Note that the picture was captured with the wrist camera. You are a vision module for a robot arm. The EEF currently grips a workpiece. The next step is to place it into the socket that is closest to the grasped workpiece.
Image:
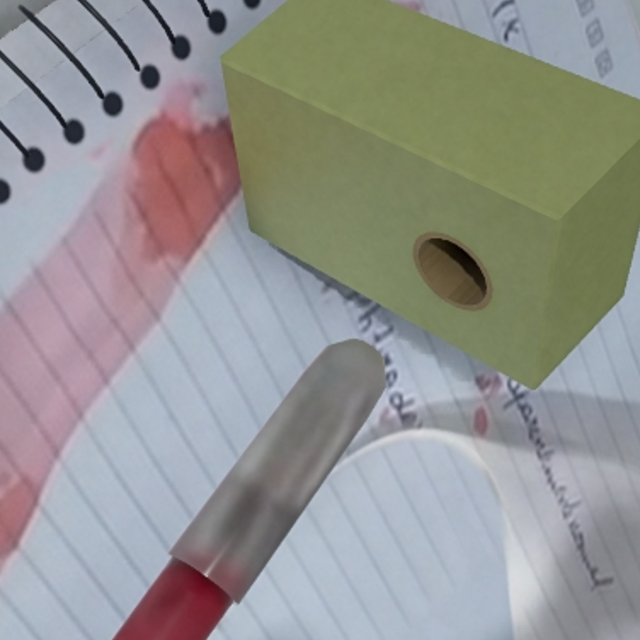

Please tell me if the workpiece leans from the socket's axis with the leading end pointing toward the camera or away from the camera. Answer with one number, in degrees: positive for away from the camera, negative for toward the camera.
-7

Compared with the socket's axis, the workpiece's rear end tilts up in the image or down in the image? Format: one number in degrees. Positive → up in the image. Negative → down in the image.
-9

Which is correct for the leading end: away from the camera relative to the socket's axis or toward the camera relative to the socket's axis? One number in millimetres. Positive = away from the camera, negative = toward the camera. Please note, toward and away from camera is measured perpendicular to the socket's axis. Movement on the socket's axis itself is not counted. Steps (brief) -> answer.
Leading end at [368, 348], socket at [451, 272]
Gap along the axis ≈ 18.6 mm
Pushed straight in, it lands at [450, 267]
Its miss has a component of 2.4 px toward the camera
Scale that way ≈ 3.94 px/mm
Offset = 2.4 / 3.94 = 0.6 mm
Final answer: -0.6
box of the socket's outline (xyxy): [418, 238, 486, 305]
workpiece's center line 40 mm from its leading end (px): [205, 575]
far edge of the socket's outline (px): [435, 288]
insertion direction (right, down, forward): [0.69, -0.67, 0.26]
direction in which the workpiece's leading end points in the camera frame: [0.59, -0.80, 0.15]
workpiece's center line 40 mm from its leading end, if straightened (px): [174, 540]
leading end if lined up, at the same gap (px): [370, 352]
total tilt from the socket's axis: 11 deg
